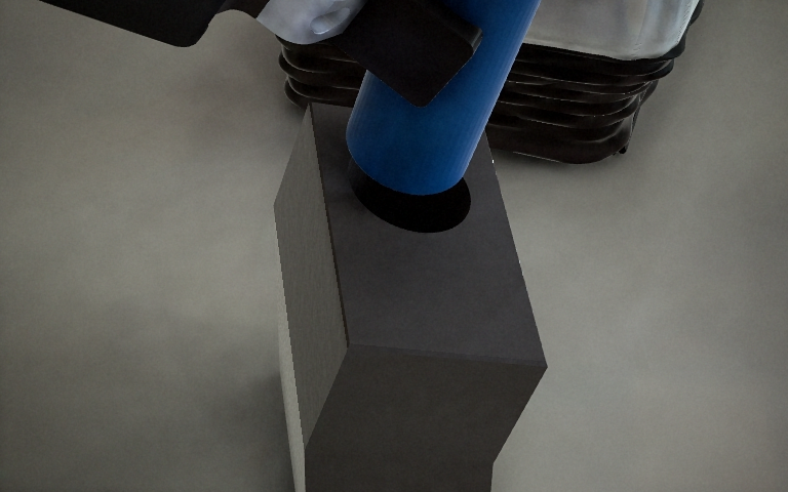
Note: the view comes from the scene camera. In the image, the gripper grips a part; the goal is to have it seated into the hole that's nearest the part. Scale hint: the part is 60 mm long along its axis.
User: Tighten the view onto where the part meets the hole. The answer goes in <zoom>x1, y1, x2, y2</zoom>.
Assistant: <zoom>250, 0, 600, 350</zoom>
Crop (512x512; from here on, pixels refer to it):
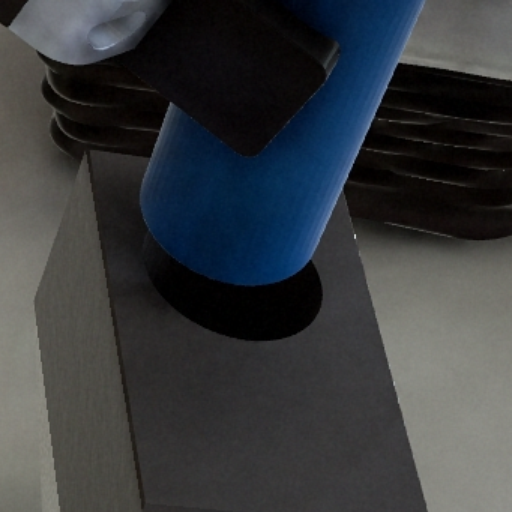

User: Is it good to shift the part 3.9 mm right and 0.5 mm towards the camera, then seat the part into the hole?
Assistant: No. Swing the part's tail end 4° away from the camera, pivoting on its leading end. Then make that move, and push it straight in.
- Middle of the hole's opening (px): (233, 270)
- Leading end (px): (228, 217)
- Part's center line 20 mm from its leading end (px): (264, 125)
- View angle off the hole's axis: 50°
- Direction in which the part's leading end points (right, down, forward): [-0.27, 0.64, 0.72]
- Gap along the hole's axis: 9.0 mm
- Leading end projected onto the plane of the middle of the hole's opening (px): (210, 259)
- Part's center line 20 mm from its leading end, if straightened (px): (267, 120)
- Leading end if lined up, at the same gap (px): (250, 229)
